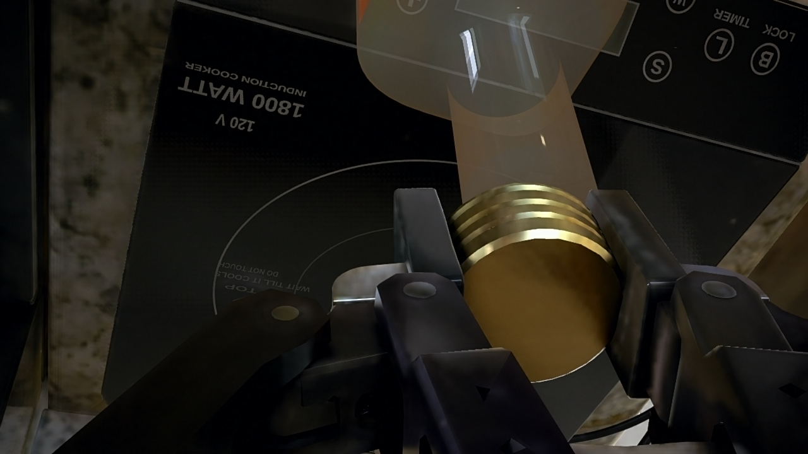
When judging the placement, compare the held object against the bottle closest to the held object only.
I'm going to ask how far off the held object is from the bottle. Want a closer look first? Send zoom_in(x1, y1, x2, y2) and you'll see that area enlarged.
zoom_in(370, 60, 680, 370)
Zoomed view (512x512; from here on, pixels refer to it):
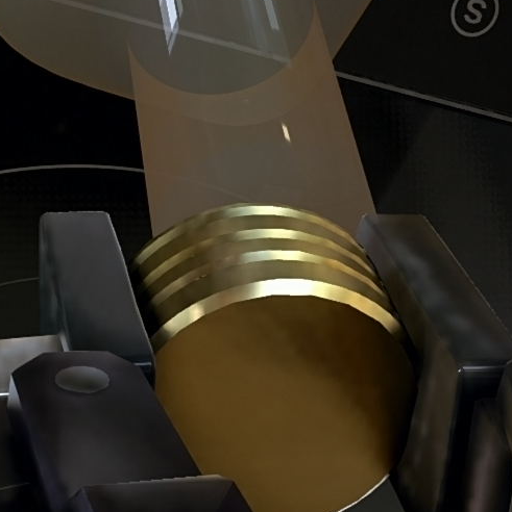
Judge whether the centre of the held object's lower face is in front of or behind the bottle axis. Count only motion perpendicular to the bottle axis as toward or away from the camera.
Behind
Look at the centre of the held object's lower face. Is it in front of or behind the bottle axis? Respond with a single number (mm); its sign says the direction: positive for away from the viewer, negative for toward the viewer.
2
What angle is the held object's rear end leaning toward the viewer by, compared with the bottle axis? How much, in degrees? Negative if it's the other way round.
13
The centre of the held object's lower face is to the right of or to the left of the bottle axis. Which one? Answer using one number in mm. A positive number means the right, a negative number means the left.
-4
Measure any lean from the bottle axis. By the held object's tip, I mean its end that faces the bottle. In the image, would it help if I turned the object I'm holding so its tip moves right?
Yes
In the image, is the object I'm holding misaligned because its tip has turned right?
No
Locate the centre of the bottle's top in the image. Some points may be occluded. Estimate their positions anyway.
(267, 248)
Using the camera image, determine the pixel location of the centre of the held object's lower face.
(242, 328)
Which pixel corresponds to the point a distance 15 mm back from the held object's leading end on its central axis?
(269, 409)
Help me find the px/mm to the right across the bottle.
9.1
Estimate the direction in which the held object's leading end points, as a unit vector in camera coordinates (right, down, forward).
[-0.07, -0.51, 0.86]
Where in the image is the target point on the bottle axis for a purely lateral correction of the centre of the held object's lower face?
(279, 307)
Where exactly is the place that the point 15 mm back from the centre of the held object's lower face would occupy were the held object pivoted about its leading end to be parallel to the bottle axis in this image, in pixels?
(262, 436)
